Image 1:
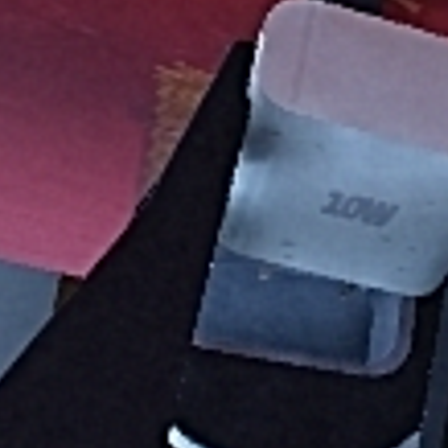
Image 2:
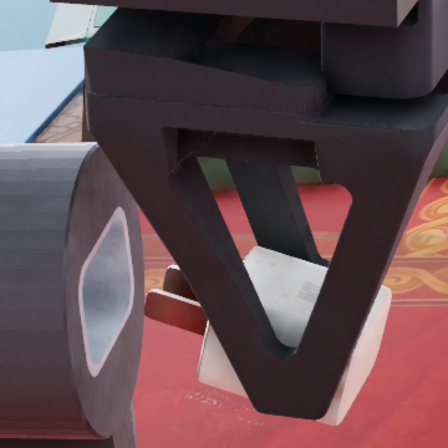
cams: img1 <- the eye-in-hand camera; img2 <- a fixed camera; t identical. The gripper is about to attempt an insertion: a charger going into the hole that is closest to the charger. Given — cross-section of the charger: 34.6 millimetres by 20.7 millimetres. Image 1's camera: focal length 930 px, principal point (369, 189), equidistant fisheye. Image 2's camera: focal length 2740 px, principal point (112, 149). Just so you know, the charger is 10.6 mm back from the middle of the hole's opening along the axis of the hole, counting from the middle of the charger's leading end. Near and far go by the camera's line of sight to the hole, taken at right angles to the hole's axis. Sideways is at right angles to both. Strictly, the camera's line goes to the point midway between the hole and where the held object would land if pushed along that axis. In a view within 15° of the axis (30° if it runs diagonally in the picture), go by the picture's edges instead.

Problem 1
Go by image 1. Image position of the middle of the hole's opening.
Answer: (297, 290)

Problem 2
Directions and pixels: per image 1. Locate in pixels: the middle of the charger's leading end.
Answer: (304, 275)

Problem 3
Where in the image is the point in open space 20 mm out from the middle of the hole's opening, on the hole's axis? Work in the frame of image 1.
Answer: (312, 256)

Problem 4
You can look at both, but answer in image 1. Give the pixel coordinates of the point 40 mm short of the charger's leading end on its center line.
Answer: (384, 109)

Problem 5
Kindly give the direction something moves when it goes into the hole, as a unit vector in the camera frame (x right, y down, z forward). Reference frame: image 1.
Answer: [-0.18, 0.35, 0.92]

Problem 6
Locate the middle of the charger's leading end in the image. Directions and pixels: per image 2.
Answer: (156, 289)

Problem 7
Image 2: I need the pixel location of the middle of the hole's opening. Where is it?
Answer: (107, 290)

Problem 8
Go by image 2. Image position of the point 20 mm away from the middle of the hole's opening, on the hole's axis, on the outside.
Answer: (200, 289)

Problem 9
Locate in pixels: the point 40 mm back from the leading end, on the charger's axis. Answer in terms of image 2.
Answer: (337, 347)

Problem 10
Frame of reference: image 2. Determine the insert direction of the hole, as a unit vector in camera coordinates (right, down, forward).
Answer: [-0.96, 0.02, 0.27]

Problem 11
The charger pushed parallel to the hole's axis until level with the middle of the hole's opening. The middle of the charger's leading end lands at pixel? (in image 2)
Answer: (107, 289)

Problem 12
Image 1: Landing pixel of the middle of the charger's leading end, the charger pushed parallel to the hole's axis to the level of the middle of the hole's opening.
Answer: (297, 291)

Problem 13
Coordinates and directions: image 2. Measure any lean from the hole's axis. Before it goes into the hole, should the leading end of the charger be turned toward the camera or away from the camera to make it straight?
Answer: away

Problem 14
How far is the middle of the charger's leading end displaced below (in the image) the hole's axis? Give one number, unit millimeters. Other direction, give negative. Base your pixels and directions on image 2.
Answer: 0

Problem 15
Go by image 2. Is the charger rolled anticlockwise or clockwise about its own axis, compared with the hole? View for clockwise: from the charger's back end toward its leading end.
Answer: clockwise

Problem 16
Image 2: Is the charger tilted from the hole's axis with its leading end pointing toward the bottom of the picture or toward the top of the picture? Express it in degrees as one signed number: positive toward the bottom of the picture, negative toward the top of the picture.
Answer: -18

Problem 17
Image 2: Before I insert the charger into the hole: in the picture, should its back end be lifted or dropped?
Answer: Lifted

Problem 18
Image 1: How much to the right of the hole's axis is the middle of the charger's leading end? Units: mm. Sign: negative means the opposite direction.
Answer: 0
